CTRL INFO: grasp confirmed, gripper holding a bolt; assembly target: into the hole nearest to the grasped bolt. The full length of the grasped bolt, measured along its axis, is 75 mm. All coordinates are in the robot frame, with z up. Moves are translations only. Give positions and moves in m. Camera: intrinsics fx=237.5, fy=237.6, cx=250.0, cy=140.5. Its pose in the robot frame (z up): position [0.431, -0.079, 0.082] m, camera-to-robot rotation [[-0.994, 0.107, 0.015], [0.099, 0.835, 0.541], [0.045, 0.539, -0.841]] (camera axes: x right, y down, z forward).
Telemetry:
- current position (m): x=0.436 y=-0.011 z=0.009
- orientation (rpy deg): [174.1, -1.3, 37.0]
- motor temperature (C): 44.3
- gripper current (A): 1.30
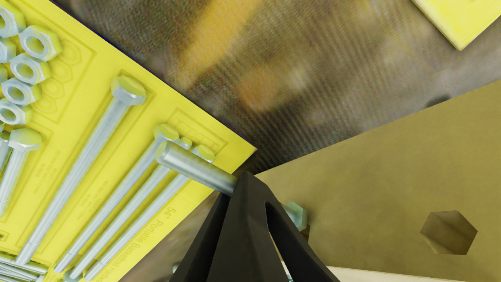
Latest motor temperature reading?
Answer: 44.3 C
